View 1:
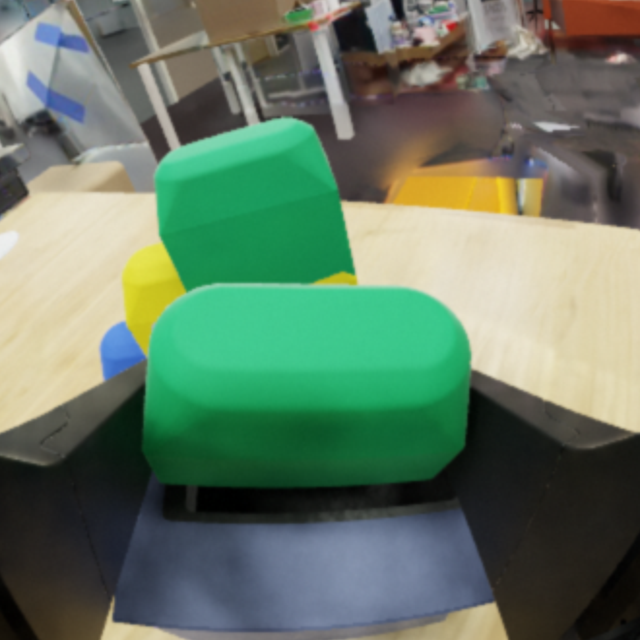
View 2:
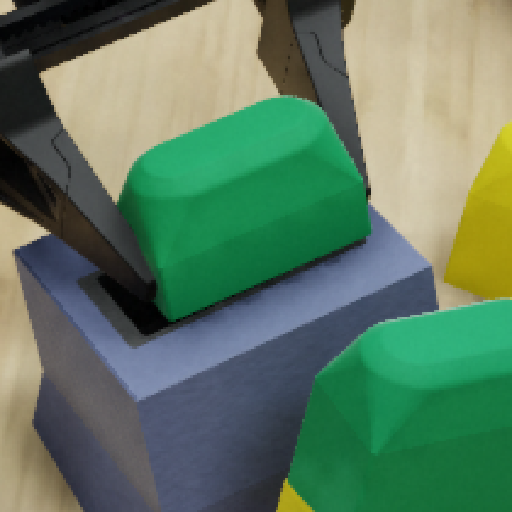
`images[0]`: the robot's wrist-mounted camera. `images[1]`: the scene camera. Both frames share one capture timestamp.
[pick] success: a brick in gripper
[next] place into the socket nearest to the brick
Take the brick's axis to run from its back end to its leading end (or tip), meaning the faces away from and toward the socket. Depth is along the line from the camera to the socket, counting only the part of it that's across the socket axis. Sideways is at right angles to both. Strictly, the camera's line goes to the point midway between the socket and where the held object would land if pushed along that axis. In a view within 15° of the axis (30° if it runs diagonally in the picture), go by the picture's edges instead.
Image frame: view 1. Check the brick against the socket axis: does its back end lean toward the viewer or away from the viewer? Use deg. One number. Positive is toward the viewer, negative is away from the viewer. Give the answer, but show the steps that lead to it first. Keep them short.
If it were straight, the brick would be seen about 26° from end-on
It's seen about 25° from end-on
Its back end leans 26 - 25 = 1° toward the viewer, so its leading end points away from the viewer
So: 1

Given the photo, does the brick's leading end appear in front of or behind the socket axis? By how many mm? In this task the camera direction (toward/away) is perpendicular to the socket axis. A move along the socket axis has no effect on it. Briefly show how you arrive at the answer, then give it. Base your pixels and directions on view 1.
View 1: leading end at [298, 425], socket at [324, 448]
View 2: leading end at [247, 250], socket at [221, 261]
Let g be the gap along the axis, d the offset away from view 1's camera, and s the offset to the right in view 1
s ≈ -7.9 mm
In view 1 it looks 2.9 mm out along the axis: 0.41 g + 0.91 d + 0.08 s = 2.9
In view 2 it looks 1.5 mm out along the axis: 0.79 g - 0.62 d = 1.5
Solving: g = 3.7 mm, d = 2.2 mm
So: Behind, 2.2 mm
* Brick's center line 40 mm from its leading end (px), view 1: [320, 326]
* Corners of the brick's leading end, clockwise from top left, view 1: [171, 366], [413, 367], [434, 479], [157, 483]
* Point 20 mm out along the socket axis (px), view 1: [339, 410]
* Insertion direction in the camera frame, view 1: [-0.01, 0.71, 0.70]
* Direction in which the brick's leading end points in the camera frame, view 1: [0.01, 0.70, 0.72]
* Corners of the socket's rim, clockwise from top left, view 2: [94, 277], [294, 188], [348, 244], [144, 337]
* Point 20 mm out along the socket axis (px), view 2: [209, 205]
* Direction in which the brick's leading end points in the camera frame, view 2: [0.18, 0.80, 0.58]
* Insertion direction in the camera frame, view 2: [0.18, 0.78, 0.60]
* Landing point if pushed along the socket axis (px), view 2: [249, 260]
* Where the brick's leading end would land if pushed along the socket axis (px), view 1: [296, 431]
